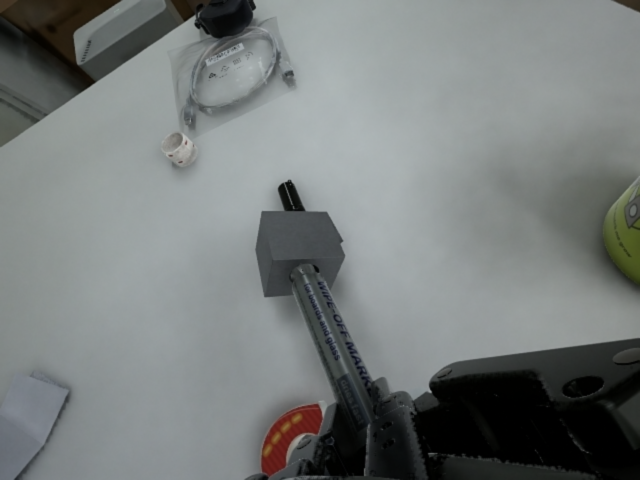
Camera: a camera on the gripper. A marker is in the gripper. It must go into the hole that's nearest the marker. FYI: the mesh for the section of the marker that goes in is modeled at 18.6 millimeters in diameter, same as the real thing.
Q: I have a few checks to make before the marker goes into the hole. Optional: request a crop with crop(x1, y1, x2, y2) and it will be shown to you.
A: crop(220, 200, 380, 360)
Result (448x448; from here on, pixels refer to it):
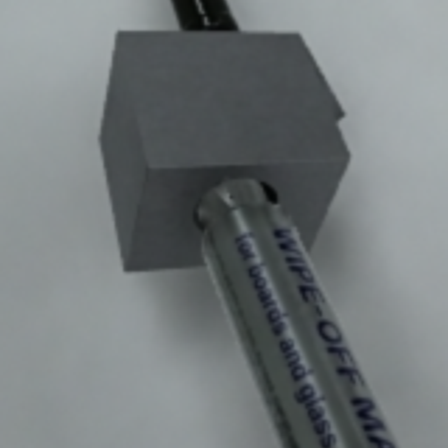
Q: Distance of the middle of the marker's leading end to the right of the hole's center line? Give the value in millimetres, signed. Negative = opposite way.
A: -1.1
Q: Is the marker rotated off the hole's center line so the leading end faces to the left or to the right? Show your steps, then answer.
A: Leading end at (222, 180)
50 mm back along its center line: (313, 388)
If it were straight, that would be at (286, 400)
The difference has a component of 28.8 px to the right
At about 5.77 px/mm, that's 28.8 / 5.77 = 5.0 mm
Its rear end leans asin(5.0 / 50) = 6° that way, so its leading end points to the left
Answer: left
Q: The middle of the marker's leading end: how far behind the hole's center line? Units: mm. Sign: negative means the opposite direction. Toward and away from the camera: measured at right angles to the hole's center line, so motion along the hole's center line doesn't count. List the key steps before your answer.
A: Leading end at (222, 180), hole at (235, 208)
Gap along the axis ≈ 1.5 mm
Pushed straight in, it lands at (220, 175)
Its miss has a component of 36.1 px toward the viewer
Scale that way ≈ 2.79 px/mm
Offset = 36.1 / 2.79 = 12.9 mm
Answer: -12.9
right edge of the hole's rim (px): (277, 196)
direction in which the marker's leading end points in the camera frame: [-0.35, -0.67, 0.65]
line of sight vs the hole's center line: 54°
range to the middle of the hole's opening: 20.7 cm
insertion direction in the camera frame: [-0.26, -0.72, 0.65]
